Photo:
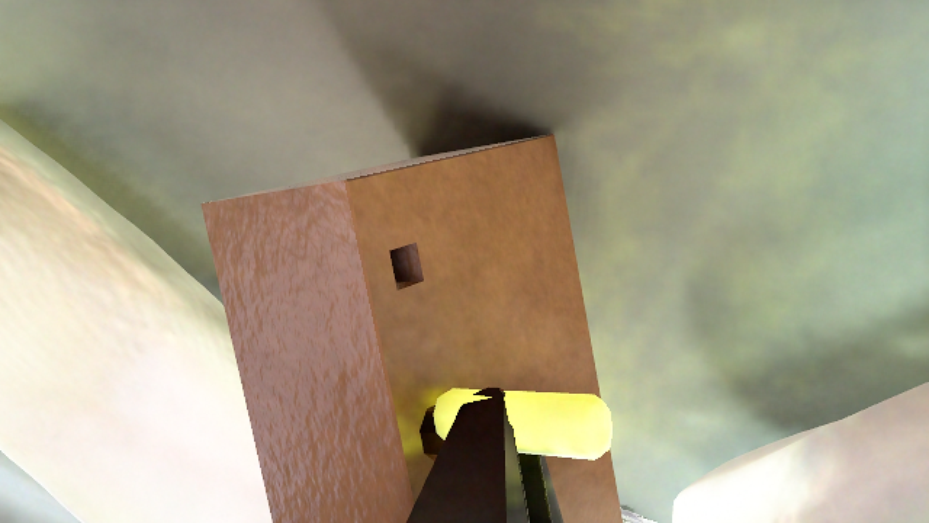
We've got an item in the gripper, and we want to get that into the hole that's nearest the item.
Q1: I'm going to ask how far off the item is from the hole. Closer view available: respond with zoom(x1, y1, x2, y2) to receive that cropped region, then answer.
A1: zoom(390, 303, 610, 523)
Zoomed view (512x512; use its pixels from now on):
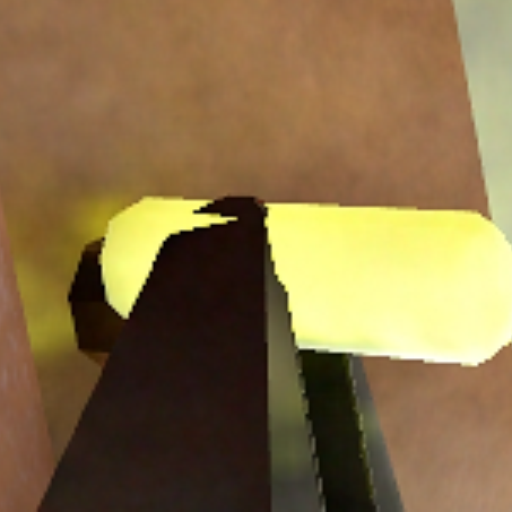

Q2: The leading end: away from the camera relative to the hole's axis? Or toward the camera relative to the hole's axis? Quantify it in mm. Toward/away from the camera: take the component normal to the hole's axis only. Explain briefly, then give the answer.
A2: Leading end at (126, 263), hole at (115, 301)
Gap along the axis ≈ 0.2 mm
Pushed straight in, it lands at (124, 263)
Its miss has a component of 6.3 px away from the camera
Scale that way ≈ 9.97 px/mm
Offset = 6.3 / 9.97 = 0.6 mm
Final answer: 0.6 mm away
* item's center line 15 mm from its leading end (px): (304, 274)
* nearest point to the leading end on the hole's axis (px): (118, 301)
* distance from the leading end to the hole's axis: 2.6 mm
